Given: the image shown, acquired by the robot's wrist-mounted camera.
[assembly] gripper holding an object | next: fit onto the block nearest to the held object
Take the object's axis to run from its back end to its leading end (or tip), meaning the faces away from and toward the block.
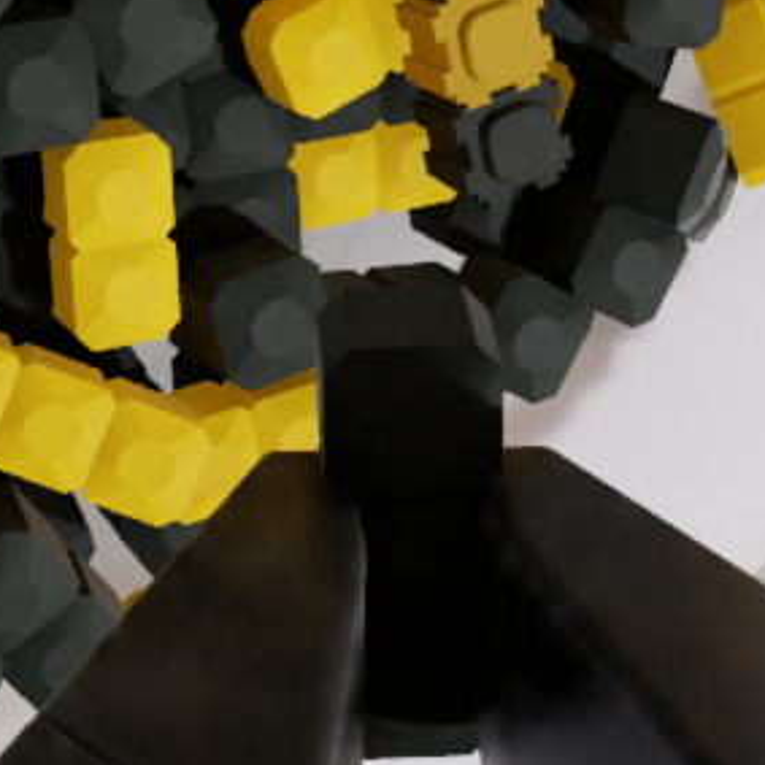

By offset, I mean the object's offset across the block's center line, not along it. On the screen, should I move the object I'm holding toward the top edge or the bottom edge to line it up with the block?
top

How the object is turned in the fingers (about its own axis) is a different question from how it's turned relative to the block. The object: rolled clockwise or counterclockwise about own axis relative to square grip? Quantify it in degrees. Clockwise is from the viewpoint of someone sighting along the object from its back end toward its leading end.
counterclockwise, 1°

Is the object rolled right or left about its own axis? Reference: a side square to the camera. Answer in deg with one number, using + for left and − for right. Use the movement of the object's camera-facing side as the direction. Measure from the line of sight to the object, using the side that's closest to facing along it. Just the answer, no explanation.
-8

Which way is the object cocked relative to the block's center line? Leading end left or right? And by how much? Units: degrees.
right, 21°

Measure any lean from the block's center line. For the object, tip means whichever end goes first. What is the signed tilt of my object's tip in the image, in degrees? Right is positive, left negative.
21°

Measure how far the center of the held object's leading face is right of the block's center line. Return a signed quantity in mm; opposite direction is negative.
0.5

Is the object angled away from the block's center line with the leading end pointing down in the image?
no

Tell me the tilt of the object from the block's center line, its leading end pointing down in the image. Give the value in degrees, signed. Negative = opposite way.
-8
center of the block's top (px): (127, 246)
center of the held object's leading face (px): (401, 491)
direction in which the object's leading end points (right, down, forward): [-0.03, -0.38, 0.92]
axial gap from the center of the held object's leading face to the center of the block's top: 39.6 mm
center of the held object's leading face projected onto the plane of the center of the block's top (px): (134, 277)
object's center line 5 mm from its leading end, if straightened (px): (447, 528)
